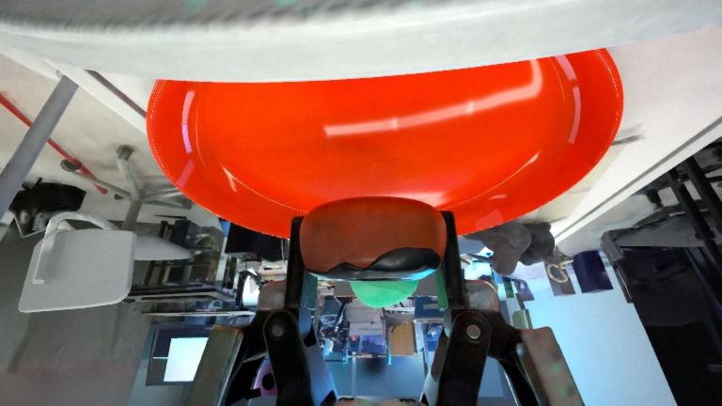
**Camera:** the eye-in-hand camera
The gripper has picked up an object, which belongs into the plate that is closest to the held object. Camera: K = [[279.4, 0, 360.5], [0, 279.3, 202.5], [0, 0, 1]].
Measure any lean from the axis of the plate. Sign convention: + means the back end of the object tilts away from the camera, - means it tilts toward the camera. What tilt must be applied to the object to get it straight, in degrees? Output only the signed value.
-9

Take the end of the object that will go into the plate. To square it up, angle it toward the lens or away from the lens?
Away from the lens

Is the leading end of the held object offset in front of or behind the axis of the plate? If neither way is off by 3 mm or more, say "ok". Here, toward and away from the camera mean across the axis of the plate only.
In front

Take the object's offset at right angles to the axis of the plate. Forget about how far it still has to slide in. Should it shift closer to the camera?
No

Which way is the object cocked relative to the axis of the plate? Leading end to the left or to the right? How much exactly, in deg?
0 degrees
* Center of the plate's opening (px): (375, 192)
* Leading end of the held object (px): (371, 213)
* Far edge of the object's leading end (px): (372, 226)
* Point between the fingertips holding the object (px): (372, 212)
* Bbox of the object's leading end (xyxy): [308, 193, 437, 226]
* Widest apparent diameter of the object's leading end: 129 px
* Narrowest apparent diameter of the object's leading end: 33 px
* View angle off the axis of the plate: 63 degrees
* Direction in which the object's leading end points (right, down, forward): [-0.01, -0.96, 0.28]
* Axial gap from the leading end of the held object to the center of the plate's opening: 15 mm
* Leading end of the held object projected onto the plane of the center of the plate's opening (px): (371, 183)
